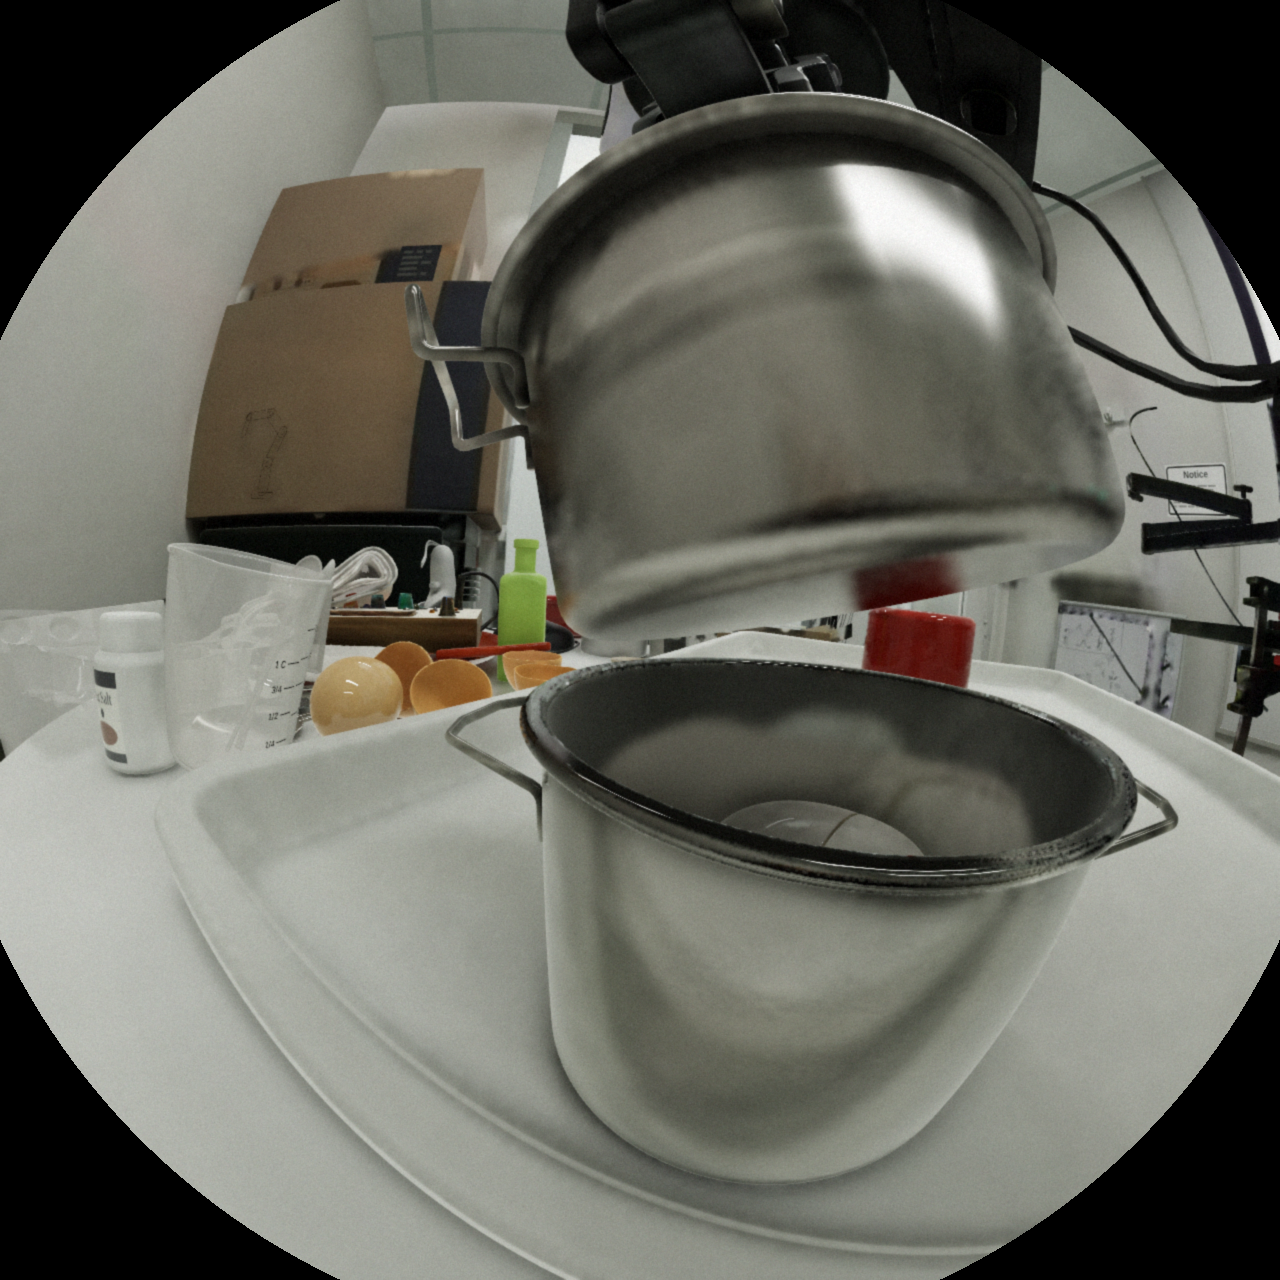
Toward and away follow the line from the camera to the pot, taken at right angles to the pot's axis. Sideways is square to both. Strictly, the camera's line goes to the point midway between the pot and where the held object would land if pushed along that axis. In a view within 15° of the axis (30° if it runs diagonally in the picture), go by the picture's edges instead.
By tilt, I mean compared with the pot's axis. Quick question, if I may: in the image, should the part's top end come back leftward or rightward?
It should come back 15° rightward.
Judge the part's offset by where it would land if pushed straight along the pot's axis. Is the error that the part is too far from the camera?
No
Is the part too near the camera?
Yes
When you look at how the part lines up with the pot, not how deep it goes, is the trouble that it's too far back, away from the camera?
No
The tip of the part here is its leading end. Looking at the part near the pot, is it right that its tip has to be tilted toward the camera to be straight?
No
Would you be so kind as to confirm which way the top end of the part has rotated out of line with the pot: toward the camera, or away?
Away
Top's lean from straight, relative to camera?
4° away from the camera.
